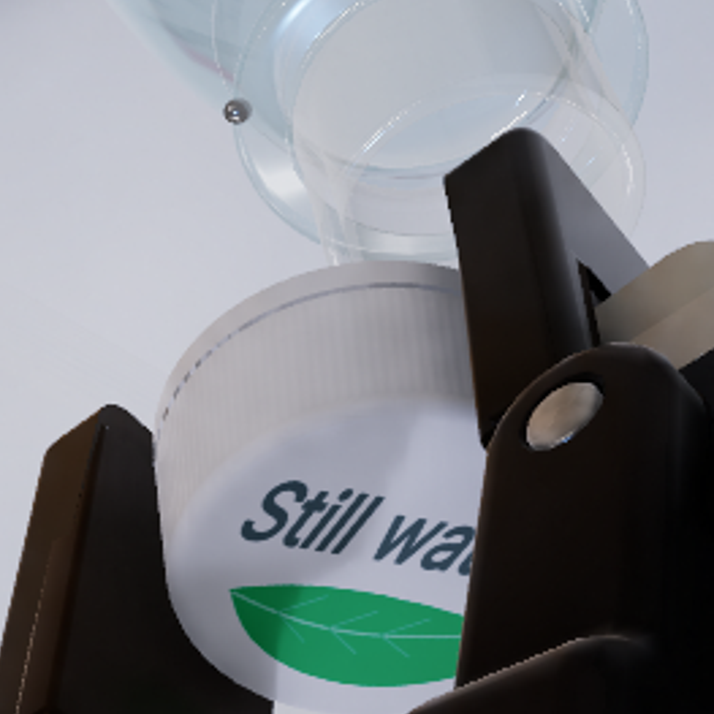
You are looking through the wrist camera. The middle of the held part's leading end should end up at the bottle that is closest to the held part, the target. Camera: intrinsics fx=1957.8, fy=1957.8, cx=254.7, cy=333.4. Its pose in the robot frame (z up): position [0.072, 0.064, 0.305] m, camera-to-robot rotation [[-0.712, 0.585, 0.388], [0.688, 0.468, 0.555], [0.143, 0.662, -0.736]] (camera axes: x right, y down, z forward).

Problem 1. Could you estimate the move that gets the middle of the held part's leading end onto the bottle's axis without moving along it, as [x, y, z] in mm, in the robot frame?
[-15.9, -1.4, 0.0]
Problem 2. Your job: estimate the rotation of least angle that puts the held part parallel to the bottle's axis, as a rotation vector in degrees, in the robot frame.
[-6, -1, 0]
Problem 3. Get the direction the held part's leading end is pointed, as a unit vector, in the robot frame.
[-0.01, 0.10, -1.00]
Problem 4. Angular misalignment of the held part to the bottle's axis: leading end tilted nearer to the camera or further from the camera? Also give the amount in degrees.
5° further
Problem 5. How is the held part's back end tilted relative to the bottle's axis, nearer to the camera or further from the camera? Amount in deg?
5° nearer
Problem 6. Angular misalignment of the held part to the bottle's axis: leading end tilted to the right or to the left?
Right
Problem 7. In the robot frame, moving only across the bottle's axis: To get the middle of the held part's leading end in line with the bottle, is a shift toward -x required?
Yes
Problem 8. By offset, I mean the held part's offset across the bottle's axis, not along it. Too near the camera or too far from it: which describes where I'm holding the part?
Too far from it.
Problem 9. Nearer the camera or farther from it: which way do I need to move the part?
Nearer the camera.
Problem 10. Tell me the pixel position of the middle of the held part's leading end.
(368, 430)
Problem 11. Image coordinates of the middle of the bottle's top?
(486, 216)
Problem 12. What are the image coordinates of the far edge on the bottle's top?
(517, 331)
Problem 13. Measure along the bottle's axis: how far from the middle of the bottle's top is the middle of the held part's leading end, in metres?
0.0096 m
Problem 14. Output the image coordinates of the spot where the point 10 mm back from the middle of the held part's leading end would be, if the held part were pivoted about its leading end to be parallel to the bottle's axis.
(394, 527)
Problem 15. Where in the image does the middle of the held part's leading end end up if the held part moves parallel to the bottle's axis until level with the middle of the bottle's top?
(346, 346)
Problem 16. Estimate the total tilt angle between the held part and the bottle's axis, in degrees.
6
